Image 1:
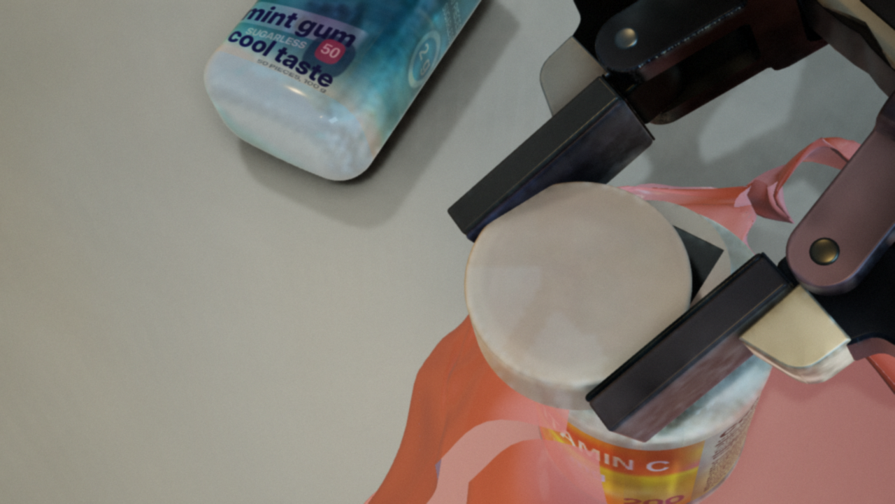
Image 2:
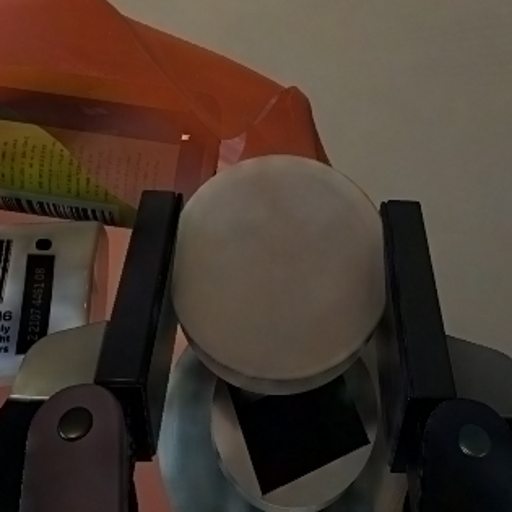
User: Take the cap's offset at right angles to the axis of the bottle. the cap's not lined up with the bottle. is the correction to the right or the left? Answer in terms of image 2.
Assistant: to the right
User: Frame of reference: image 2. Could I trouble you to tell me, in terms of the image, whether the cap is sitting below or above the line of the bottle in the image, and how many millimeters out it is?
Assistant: Above, 20 mm
